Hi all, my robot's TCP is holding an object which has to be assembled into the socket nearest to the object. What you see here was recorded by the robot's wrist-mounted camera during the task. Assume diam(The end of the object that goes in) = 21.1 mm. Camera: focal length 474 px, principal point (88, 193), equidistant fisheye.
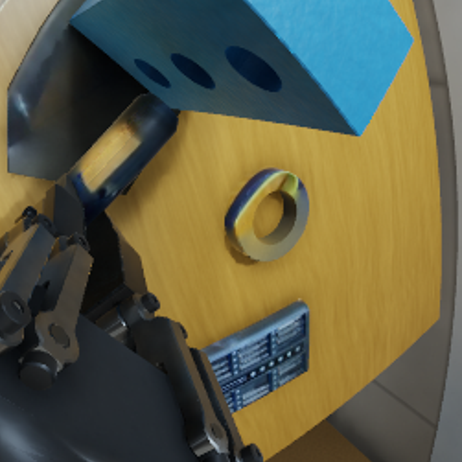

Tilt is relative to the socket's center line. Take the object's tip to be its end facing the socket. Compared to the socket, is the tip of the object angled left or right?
Right.
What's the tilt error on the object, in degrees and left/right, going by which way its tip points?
5.3° right
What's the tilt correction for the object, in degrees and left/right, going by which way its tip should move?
5.3° left
